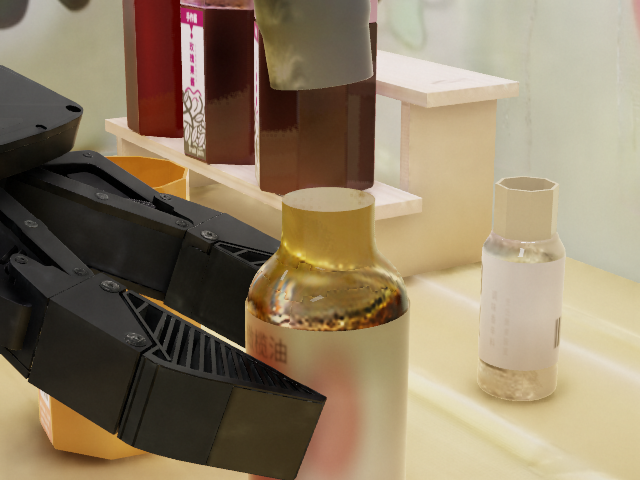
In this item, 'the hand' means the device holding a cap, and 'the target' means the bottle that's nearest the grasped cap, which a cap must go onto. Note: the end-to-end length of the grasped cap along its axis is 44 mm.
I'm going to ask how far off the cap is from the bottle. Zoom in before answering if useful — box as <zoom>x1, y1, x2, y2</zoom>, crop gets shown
<zoom>130, 0, 490, 360</zoom>
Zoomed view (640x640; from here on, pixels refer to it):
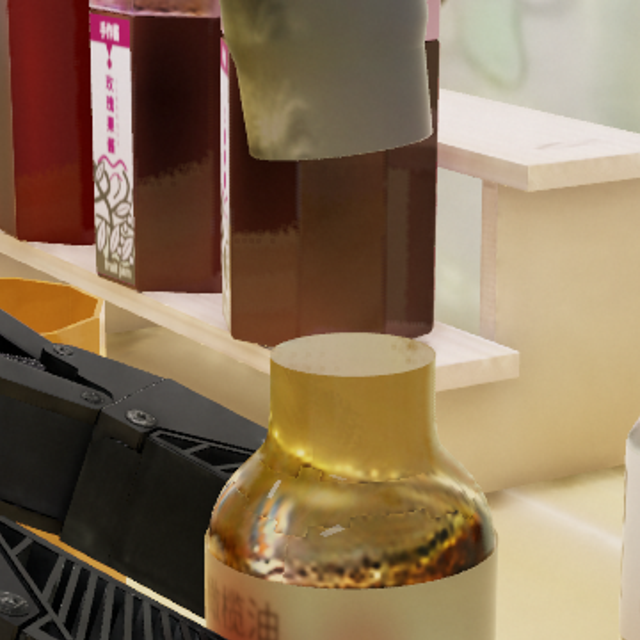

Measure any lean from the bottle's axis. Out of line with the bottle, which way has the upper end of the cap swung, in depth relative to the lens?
Away from the lens

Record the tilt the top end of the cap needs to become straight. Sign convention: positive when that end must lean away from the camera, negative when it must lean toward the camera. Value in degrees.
-2.4°

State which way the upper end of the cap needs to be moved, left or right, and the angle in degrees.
Right, 7.1 degrees

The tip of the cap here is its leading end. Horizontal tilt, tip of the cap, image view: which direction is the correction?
Left

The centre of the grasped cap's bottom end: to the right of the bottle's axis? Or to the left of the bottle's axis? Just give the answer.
Left

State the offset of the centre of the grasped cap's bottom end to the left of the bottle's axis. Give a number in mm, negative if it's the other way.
+1.9
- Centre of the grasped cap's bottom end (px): (341, 144)
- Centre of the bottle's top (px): (353, 353)
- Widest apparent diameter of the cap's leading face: 183 px
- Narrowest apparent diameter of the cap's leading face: 24 px
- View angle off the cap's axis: 82.5°
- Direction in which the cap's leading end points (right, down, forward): [0.12, 0.96, 0.25]
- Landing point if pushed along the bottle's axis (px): (340, 354)
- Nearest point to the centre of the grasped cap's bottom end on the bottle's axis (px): (354, 144)
